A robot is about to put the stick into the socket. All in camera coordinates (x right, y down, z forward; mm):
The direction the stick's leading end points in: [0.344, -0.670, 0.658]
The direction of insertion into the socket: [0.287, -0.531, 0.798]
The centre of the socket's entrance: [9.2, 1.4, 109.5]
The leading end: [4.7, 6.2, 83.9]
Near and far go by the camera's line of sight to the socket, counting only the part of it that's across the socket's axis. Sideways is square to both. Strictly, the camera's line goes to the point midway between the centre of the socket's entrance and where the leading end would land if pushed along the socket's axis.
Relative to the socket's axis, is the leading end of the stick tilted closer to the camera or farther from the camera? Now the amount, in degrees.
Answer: 12° closer
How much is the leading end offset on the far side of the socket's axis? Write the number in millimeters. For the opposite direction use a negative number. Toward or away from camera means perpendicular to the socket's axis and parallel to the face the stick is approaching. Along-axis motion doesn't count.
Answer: -10.6
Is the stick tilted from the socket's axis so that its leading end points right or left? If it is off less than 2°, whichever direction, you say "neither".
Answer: neither
